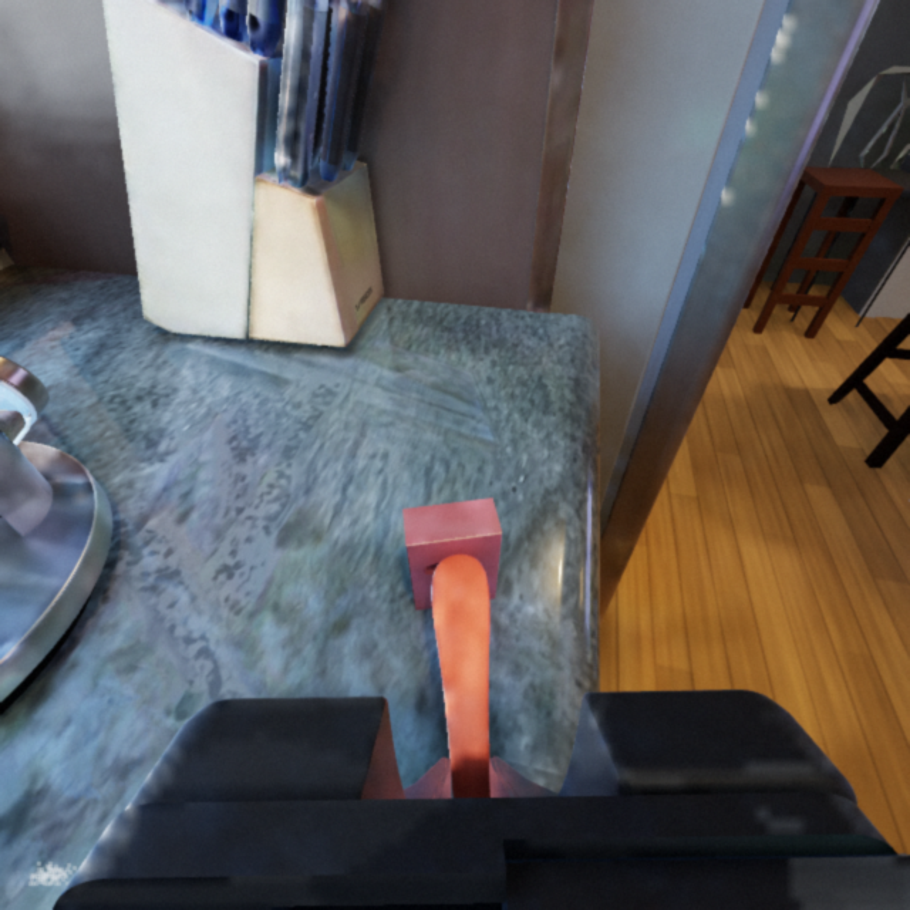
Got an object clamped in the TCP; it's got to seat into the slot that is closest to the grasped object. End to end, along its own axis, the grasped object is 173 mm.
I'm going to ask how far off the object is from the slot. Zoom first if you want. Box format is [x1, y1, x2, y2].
[300, 440, 650, 790]
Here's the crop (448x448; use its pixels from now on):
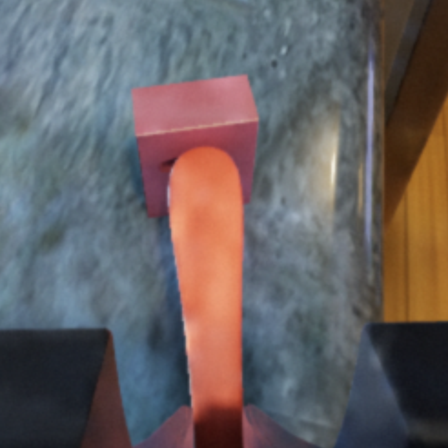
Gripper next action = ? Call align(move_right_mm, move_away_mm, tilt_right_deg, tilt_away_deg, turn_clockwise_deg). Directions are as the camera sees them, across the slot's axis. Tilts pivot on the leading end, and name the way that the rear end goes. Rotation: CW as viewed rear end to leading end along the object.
align(-3.9, 6.3, 6, -6, 0)
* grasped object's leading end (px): (203, 149)
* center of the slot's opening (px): (193, 161)
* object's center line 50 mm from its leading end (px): (215, 320)
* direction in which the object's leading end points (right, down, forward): [-0.06, -0.76, 0.64]
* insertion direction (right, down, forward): [-0.15, -0.68, 0.71]
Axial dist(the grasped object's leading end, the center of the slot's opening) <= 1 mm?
yes
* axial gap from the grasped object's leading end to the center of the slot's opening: 0.4 mm
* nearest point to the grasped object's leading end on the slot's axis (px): (193, 162)
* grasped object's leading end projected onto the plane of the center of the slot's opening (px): (203, 148)
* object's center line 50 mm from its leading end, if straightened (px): (233, 312)
